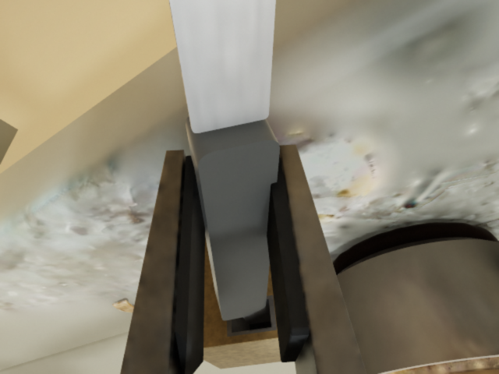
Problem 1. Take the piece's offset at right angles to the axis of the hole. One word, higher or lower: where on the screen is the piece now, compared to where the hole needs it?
lower

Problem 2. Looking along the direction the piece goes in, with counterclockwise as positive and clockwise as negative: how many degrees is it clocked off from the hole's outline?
14°

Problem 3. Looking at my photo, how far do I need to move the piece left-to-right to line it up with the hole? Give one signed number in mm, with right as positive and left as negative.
-1.7 mm

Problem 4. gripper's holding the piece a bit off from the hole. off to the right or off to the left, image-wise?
to the right

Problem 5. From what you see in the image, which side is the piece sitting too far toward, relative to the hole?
The right

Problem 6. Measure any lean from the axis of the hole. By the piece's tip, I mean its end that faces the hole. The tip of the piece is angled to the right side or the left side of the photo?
It is angled to the left side.

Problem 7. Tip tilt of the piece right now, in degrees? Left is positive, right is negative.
+15°

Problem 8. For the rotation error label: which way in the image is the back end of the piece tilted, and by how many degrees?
Right, 15°

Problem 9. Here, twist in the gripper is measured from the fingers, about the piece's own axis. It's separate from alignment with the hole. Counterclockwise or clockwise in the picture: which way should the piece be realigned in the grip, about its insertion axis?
clockwise

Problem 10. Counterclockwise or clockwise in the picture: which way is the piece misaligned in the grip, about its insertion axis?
counterclockwise

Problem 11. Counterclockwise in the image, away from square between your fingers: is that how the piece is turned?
Yes
